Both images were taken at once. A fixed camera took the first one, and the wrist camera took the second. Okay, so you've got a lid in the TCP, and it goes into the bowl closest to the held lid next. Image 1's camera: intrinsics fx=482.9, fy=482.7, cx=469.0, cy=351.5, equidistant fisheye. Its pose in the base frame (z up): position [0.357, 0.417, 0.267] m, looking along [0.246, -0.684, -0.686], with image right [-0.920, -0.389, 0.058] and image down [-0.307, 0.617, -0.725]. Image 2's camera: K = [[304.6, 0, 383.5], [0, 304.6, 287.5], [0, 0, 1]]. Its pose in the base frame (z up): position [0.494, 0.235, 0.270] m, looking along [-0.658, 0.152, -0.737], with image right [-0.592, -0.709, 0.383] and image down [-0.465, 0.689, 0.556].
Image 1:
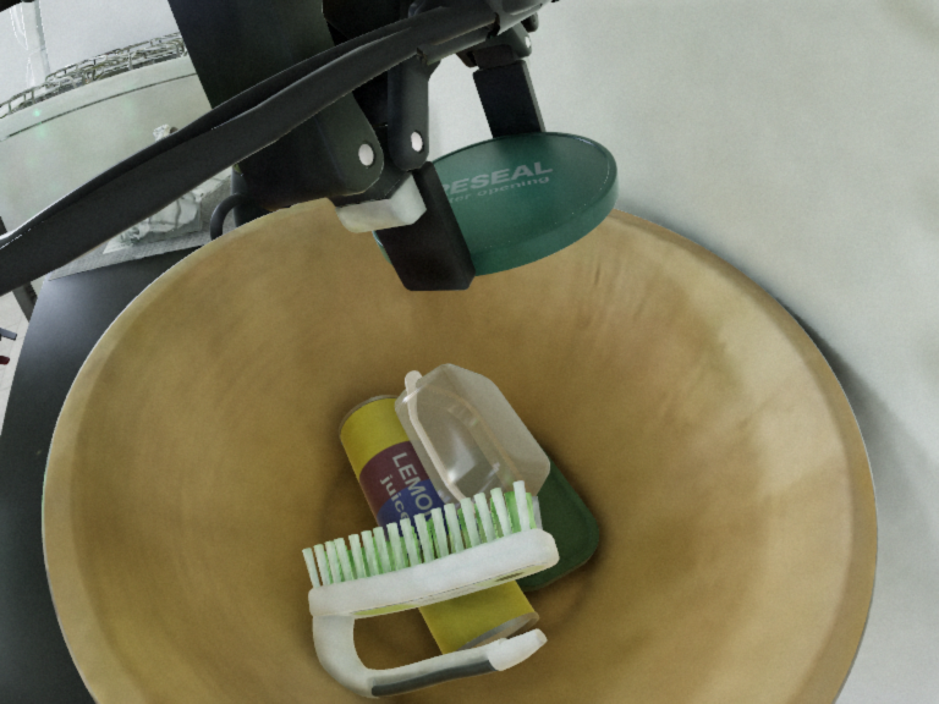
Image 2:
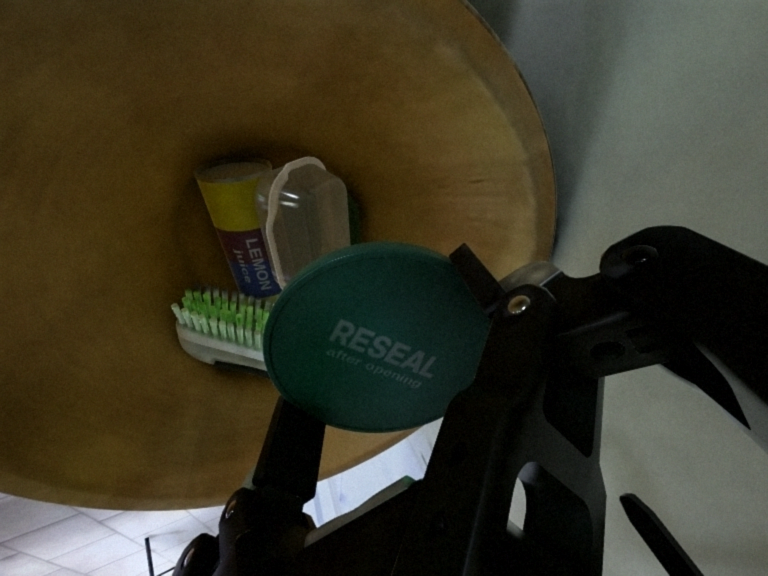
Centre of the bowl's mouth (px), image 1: (478, 362)
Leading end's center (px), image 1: (495, 200)
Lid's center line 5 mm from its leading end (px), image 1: (491, 188)
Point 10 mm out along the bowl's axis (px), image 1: (480, 340)
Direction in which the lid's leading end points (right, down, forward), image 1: [0.29, 0.67, 0.68]
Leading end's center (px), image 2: (382, 346)
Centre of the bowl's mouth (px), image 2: (317, 341)
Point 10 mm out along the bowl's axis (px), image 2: (322, 354)
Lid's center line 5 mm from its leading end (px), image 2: (383, 354)
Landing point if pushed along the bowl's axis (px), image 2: (349, 285)
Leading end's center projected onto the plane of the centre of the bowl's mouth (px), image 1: (485, 297)
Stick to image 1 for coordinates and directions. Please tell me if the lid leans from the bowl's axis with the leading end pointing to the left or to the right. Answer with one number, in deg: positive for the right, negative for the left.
20
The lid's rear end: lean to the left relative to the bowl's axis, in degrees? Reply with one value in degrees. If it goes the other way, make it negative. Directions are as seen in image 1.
20
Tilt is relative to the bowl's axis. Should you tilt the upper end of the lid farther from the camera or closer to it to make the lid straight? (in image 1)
farther
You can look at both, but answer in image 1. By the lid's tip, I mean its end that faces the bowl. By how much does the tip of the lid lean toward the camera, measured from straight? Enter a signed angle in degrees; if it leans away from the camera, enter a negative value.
-4°
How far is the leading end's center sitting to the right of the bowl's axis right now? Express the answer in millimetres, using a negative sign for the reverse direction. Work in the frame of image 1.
0.4
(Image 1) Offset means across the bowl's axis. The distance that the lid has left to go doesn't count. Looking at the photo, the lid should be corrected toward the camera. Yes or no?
Yes
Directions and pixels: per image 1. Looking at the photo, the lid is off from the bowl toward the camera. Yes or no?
No
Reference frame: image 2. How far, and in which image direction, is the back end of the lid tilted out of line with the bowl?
17° to the left
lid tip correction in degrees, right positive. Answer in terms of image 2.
-17
